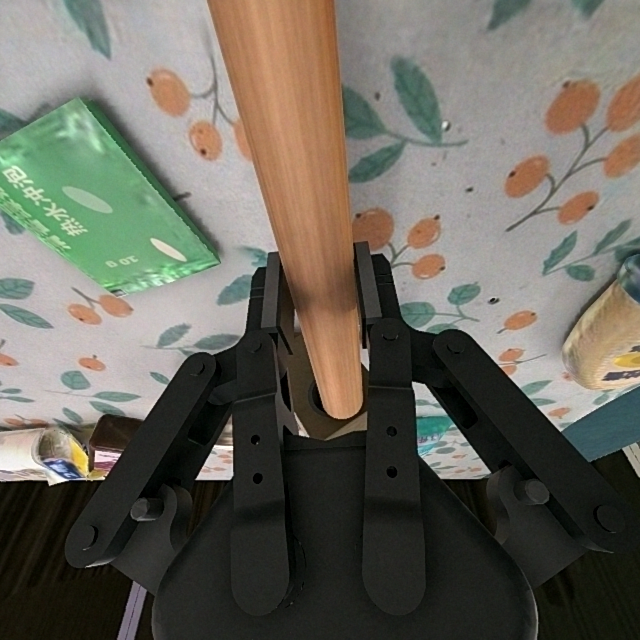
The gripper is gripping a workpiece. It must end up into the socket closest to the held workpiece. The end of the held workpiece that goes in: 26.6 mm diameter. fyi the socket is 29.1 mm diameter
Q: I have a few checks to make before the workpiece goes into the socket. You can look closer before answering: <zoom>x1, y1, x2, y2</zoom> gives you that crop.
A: <zoom>230, 270, 420, 460</zoom>
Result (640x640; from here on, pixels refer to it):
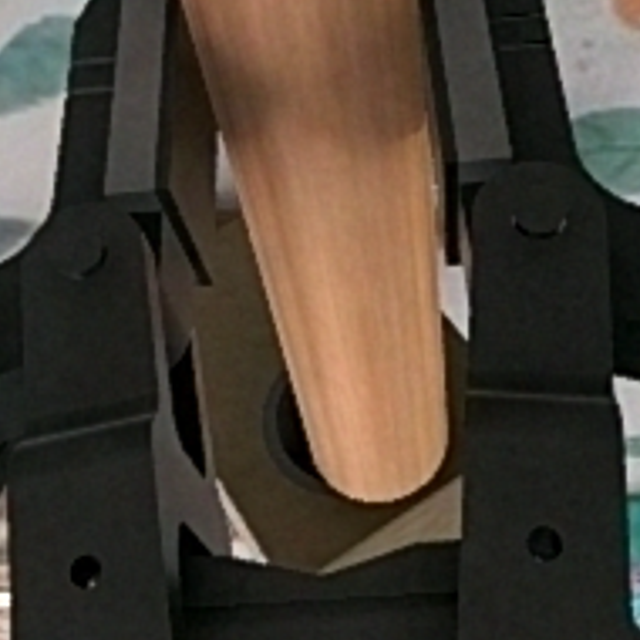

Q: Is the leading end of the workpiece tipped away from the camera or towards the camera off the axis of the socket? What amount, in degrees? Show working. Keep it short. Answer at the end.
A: If it were straight, the workpiece would be seen about 26° from end-on
It's seen about 27° from end-on
Its back end leans 27 - 26 = 1° away from the camera, so its leading end points towards the camera
=> 1 deg towards

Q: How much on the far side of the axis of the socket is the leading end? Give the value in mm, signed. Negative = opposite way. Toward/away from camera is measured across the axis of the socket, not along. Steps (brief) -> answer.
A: Leading end at (378, 437), socket at (347, 413)
Gap along the axis ≈ 2.8 mm
Pushed straight in, it lands at (380, 444)
Its miss has a component of 36.0 px towards the camera
Scale that way ≈ 4.67 px/mm
Offset = 36.0 / 4.67 = 7.7 mm
=> -7.7

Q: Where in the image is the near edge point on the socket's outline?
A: (360, 482)

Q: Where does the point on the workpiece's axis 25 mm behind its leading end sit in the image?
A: (366, 371)

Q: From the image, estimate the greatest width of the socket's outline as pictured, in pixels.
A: 145

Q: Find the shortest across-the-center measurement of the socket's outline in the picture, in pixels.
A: 132

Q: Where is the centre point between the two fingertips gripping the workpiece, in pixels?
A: (307, 12)

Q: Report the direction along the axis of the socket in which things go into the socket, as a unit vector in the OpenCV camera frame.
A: [0.13, 0.64, 0.76]

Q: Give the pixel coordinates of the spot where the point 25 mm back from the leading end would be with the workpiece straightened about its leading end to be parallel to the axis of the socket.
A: (367, 374)

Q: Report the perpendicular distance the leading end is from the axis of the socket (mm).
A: 9.3
